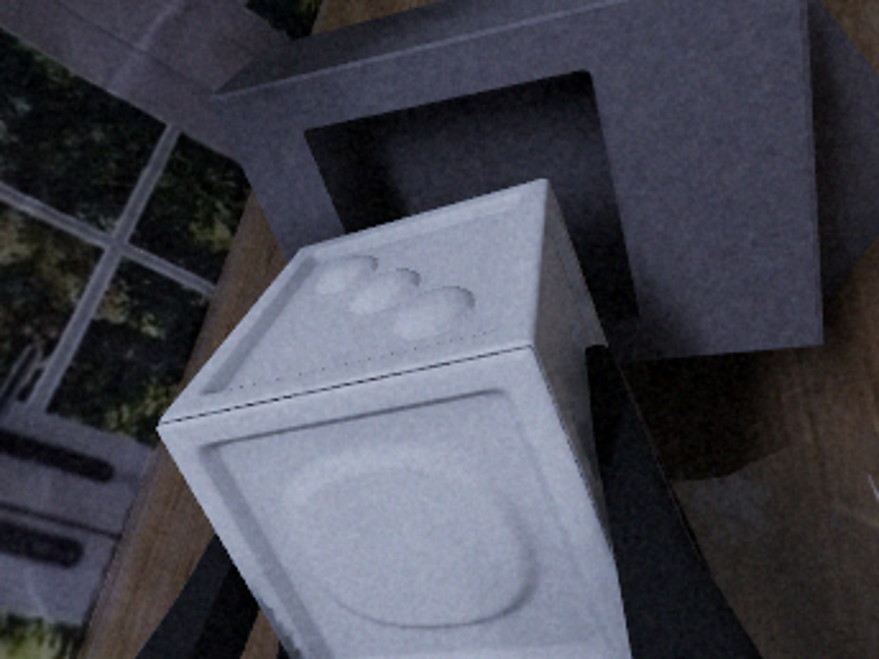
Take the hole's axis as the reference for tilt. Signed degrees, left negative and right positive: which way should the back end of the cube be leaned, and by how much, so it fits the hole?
+2°
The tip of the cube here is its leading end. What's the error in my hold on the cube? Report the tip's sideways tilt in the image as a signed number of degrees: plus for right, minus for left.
2°
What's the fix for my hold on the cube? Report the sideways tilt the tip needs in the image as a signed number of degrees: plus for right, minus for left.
-2°
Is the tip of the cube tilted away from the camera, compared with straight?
Yes
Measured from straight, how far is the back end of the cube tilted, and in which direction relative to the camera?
9°, toward the camera
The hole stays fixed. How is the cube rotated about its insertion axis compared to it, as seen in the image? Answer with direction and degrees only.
counterclockwise 6 degrees
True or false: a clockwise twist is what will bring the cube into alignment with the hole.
True
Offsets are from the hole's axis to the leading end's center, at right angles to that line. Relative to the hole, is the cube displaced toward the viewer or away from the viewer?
Away from the viewer
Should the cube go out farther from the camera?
No
